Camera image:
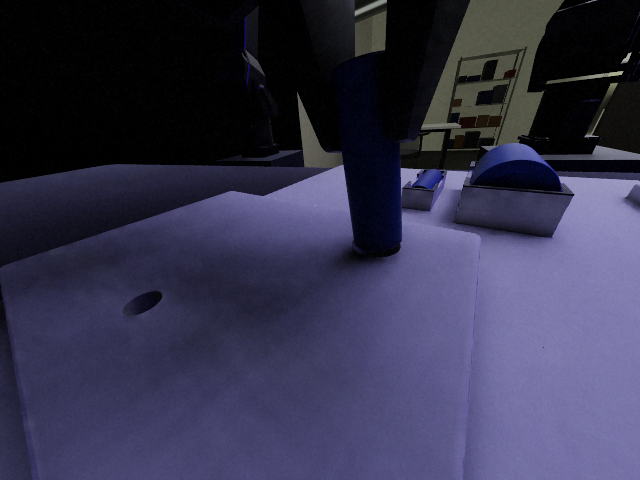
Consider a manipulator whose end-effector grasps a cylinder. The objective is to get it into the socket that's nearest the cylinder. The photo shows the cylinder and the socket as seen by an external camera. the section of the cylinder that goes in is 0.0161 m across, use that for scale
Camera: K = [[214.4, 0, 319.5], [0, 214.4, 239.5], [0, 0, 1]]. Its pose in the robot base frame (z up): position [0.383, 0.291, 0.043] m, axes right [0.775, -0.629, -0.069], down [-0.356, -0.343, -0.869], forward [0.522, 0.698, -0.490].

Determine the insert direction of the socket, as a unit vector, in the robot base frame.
[0.00, 0.00, -1.00]
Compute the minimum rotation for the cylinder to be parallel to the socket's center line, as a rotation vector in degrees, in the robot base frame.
[7, 4, 0]
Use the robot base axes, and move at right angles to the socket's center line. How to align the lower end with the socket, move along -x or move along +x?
+x
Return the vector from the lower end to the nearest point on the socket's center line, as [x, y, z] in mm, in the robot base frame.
[1.3, 1.7, 0.0]
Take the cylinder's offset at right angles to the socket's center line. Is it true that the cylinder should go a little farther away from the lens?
Yes
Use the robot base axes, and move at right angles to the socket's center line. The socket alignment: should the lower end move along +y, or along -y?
+y
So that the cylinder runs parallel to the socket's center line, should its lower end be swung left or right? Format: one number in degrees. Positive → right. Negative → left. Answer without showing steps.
-8
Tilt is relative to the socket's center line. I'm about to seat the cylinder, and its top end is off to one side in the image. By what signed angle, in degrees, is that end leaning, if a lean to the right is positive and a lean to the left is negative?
-8°
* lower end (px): (377, 240)
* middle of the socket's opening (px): (375, 243)
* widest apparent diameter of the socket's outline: 48 px
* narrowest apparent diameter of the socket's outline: 23 px
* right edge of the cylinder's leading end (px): (402, 239)
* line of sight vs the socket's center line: 60 degrees
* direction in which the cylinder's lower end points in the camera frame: [0.19, 0.88, 0.44]
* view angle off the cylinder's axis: 61 degrees
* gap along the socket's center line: 3 mm
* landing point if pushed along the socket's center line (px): (377, 246)
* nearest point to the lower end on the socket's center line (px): (376, 237)
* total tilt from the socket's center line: 8 degrees
